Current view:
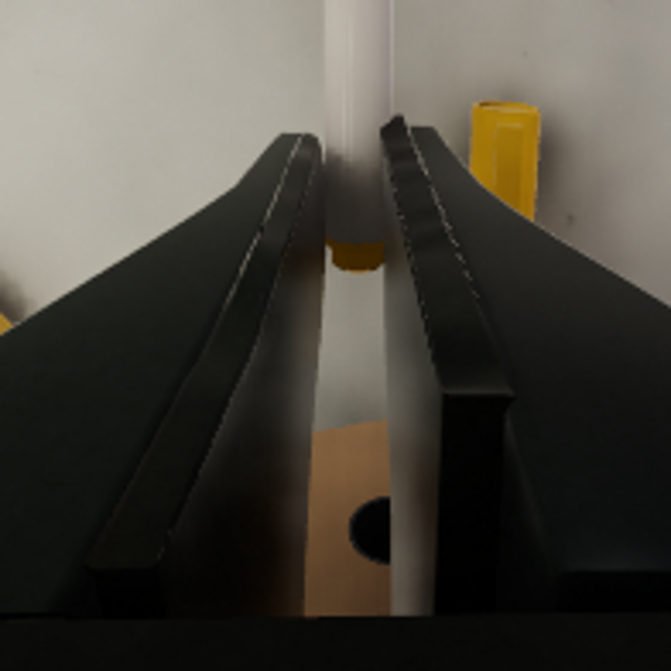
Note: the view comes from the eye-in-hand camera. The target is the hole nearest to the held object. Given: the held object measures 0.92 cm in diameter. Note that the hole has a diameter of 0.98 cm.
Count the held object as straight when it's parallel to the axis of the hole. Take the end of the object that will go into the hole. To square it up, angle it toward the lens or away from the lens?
Away from the lens

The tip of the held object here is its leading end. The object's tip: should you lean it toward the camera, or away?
away

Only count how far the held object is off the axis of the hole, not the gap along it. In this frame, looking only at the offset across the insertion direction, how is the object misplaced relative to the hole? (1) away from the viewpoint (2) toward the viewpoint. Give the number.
1

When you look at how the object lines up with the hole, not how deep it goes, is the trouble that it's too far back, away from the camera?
Yes

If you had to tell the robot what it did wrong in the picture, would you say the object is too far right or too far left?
I'd say it's too far left.

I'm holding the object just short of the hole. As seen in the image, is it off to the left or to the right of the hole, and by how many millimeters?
To the left, 3.6 mm

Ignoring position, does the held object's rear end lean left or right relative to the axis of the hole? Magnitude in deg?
right, 1 degree

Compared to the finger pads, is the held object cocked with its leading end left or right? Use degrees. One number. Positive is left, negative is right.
0
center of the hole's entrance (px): [388, 528]
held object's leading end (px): [358, 265]
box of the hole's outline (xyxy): [352, 499, 425, 560]
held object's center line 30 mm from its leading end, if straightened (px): [354, 51]
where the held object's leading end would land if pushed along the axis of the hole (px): [362, 481]
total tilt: 11 degrees
